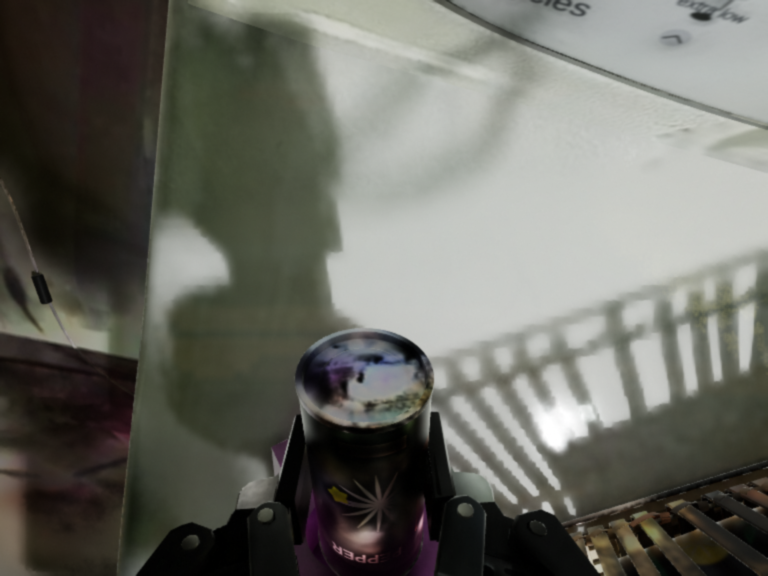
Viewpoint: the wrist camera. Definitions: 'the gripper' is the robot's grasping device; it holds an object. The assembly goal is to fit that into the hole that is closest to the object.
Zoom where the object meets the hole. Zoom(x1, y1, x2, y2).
zoom(150, 156, 570, 576)
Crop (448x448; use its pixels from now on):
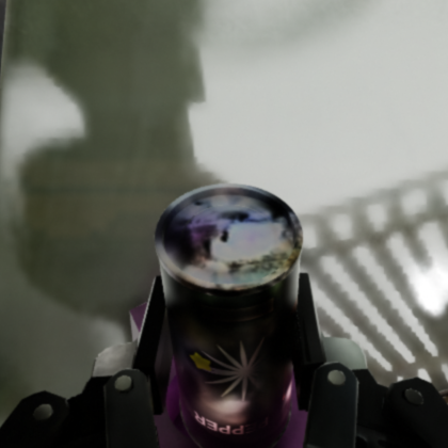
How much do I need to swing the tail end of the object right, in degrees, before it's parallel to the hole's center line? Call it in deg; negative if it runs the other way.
1
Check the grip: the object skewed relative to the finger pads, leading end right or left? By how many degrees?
0°
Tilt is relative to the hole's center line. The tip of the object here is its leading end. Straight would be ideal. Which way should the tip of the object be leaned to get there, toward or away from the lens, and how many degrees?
Toward the lens, 14°
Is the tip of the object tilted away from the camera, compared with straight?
Yes
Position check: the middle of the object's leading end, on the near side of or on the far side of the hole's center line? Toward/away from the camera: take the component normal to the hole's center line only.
near side
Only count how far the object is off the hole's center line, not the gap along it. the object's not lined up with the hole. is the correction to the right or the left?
to the left
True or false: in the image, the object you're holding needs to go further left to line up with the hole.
True
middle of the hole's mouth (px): [220, 395]
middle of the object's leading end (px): [235, 399]
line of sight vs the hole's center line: 43°
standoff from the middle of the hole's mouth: 5.3 mm
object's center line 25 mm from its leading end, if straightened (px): [234, 347]
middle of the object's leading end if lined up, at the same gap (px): [220, 385]
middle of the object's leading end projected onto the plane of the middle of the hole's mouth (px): [235, 409]
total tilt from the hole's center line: 14°
